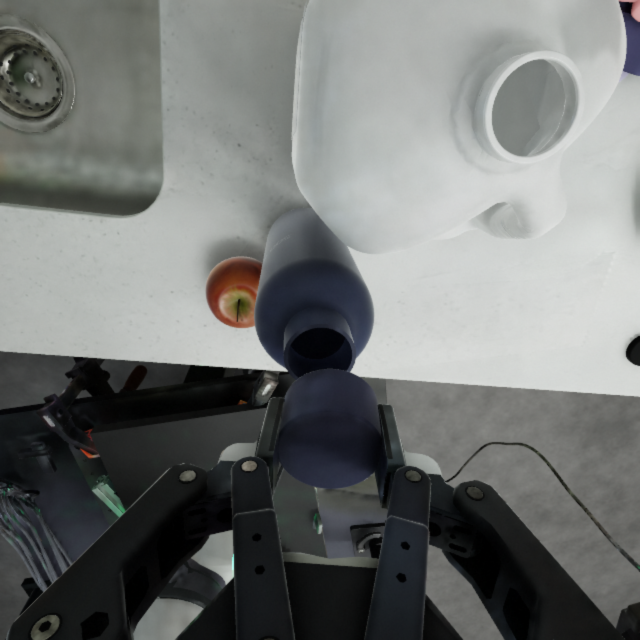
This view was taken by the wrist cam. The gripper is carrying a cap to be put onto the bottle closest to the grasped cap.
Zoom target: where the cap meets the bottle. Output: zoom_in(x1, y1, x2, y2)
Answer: zoom_in(220, 250, 450, 480)
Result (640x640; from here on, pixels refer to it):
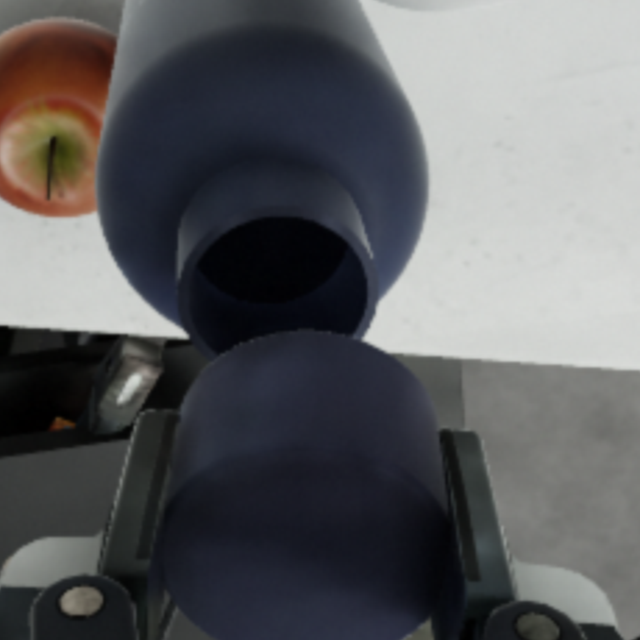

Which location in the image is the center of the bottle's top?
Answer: (278,297)

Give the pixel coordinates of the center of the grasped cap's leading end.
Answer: (308,436)

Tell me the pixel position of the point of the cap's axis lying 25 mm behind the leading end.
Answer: (305,551)

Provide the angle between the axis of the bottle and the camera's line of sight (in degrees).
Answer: 30°

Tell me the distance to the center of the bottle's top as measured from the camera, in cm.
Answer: 20.9 cm

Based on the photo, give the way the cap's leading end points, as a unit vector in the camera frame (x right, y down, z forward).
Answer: [0.04, -0.47, 0.88]

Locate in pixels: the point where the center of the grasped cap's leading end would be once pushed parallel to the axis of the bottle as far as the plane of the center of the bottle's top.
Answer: (293,340)

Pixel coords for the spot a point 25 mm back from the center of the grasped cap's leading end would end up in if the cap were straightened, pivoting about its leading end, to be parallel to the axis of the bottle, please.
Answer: (324,544)

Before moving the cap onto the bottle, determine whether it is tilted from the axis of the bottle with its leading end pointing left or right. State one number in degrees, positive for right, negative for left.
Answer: 7

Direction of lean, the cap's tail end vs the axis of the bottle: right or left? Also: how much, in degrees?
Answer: left, 7°

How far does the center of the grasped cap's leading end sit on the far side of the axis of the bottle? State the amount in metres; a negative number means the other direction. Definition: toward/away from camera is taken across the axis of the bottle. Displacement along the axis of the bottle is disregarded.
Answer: 0.010

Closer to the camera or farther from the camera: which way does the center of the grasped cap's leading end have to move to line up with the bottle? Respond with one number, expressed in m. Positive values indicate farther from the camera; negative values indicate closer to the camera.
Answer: -0.010

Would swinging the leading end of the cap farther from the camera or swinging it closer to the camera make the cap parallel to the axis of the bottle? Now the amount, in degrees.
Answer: farther, 2°

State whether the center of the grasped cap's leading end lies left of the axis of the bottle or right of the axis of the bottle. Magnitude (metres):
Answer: right, 0.002 m

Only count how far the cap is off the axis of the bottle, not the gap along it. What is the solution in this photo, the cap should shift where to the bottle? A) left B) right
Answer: A

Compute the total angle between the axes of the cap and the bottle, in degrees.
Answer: 7°
